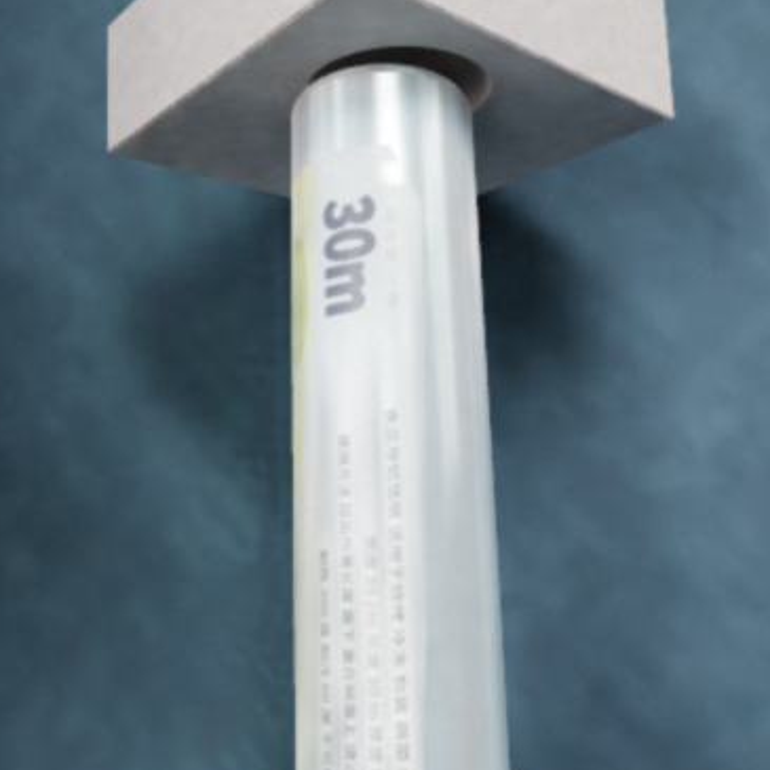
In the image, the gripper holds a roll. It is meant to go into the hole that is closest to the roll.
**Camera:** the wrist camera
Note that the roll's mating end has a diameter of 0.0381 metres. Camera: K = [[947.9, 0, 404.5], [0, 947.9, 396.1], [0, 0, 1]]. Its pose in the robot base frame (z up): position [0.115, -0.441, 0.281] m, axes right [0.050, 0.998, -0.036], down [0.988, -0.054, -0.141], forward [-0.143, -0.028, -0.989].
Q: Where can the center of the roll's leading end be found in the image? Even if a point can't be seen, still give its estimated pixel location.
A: (381, 109)
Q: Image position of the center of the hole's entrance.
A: (397, 93)
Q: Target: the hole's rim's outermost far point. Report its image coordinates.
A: (398, 132)
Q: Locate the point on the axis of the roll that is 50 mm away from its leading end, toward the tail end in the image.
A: (388, 335)
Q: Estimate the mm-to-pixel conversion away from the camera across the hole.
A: 2.2
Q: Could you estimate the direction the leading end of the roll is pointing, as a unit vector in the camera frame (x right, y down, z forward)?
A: [-0.04, -0.97, 0.23]
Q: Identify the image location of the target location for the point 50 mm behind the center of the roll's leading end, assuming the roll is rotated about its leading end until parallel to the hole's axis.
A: (390, 340)
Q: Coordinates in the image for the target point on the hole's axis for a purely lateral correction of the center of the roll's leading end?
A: (398, 101)
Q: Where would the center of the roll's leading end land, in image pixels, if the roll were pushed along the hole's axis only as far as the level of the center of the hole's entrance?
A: (381, 101)
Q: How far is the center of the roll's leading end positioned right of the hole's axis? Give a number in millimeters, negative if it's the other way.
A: -4
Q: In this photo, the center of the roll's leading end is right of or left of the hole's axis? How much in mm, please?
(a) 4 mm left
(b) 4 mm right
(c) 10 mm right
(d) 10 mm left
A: a
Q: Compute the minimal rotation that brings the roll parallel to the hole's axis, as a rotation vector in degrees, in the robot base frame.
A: [0, 5, 0]
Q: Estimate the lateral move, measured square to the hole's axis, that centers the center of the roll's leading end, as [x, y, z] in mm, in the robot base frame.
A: [0.0, 3.7, 3.3]
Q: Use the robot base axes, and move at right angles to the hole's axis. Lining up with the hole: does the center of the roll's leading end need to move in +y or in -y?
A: +y
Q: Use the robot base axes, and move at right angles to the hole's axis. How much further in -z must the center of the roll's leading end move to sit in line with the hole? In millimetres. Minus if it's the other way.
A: -3
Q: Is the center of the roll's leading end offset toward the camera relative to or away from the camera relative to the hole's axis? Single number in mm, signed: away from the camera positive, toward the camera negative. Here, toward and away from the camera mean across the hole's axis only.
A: 3
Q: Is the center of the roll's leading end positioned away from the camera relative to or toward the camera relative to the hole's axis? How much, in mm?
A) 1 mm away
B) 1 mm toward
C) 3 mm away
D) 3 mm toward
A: C
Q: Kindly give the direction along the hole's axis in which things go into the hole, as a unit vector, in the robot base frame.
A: [-1.00, 0.01, 0.00]
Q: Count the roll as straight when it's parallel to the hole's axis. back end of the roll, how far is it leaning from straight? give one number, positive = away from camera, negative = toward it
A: -5.0°
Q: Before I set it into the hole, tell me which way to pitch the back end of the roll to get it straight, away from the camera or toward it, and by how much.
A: Away from the camera by 5.0°
